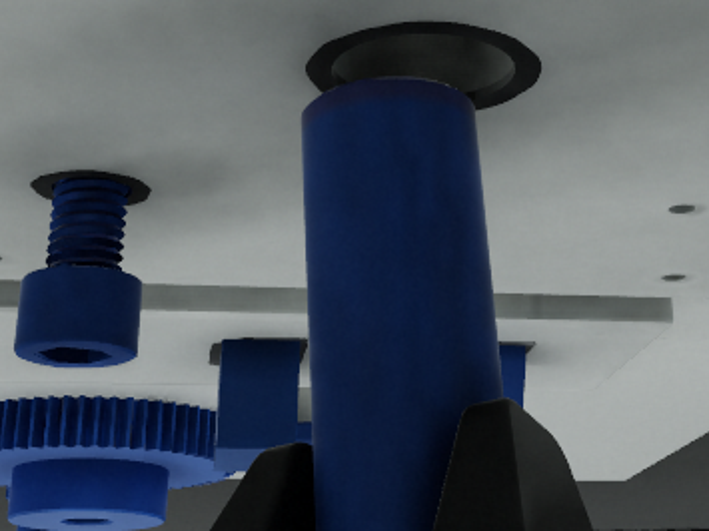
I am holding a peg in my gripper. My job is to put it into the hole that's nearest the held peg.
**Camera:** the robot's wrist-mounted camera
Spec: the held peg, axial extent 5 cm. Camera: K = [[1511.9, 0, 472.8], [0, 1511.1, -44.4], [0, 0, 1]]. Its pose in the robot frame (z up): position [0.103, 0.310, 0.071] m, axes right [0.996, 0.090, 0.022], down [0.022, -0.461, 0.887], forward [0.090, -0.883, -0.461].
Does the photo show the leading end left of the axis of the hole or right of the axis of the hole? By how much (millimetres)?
Left, 3 mm
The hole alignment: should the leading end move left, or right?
Right
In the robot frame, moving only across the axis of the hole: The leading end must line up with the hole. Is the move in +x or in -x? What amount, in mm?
+x, 3 mm
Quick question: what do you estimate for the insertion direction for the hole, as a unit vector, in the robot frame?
[0.00, 0.00, -1.00]
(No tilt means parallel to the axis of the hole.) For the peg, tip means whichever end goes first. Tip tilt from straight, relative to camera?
3° away from the camera.
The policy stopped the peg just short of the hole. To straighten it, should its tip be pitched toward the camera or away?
Its tip should be pitched toward the camera.
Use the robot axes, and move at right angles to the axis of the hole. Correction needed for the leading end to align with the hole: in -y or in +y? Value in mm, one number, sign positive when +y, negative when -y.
0
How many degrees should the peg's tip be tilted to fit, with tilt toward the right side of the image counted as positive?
3°
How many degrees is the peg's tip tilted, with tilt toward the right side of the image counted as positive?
-3°
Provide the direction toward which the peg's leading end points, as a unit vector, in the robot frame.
[-0.05, -0.06, -1.00]
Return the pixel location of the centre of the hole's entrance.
(423, 71)
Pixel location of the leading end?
(387, 111)
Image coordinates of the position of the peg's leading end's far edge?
(389, 146)
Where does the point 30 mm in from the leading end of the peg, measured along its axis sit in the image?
(407, 444)
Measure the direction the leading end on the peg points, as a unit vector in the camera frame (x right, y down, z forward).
[-0.08, -0.86, 0.51]
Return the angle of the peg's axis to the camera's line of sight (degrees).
65 degrees
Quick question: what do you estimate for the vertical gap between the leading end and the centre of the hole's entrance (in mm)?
4 mm
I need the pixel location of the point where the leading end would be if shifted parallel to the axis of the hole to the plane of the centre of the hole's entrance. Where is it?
(388, 71)
